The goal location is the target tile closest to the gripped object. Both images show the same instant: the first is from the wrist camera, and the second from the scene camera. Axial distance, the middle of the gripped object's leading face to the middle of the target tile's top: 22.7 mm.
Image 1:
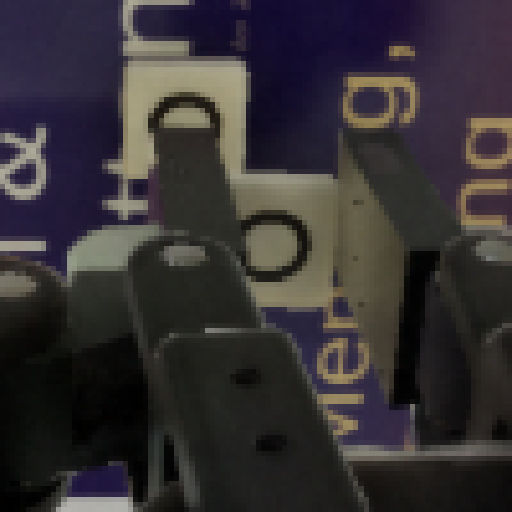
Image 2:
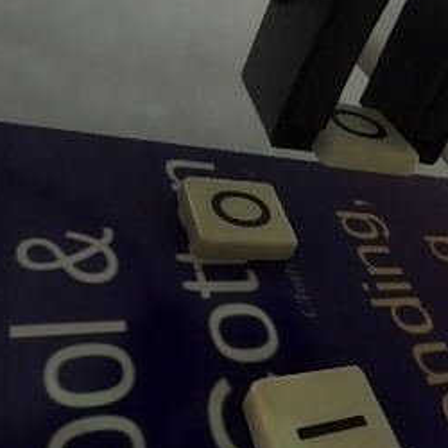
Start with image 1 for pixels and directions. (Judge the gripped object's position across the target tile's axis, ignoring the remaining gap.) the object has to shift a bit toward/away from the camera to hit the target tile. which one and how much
toward, 11.3 mm
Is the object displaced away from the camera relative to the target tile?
Yes
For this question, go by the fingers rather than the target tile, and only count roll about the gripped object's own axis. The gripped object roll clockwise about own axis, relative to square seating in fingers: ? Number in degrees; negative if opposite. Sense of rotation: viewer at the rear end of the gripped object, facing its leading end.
+1
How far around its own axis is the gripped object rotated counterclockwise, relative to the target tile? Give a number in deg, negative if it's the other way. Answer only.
-1
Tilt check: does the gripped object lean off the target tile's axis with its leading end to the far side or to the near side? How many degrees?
far side, 5°
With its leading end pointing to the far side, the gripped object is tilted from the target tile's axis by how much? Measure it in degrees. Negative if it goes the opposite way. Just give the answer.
+5
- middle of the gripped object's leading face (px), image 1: (265, 236)
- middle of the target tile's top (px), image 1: (185, 125)
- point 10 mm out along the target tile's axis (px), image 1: (192, 148)
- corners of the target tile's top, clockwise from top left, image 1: (125, 66), (249, 66), (243, 182), (123, 182)
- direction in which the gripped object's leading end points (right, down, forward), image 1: [0.03, -0.27, 0.96]
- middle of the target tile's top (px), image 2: (241, 208)
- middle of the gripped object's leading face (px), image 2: (349, 144)
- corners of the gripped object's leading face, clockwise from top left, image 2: (285, 111), (371, 127), (414, 178), (321, 166)
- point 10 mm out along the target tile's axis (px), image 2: (261, 166)
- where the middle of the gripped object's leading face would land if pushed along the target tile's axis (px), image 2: (300, 239)
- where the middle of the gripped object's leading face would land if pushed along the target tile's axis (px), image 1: (244, 175)
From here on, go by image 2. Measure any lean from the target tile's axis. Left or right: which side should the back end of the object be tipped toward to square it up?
Right
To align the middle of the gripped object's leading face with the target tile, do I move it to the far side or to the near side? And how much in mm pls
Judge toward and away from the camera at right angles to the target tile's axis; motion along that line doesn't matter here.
far side, 1.9 mm
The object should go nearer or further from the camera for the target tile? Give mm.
Further, 1.9 mm.
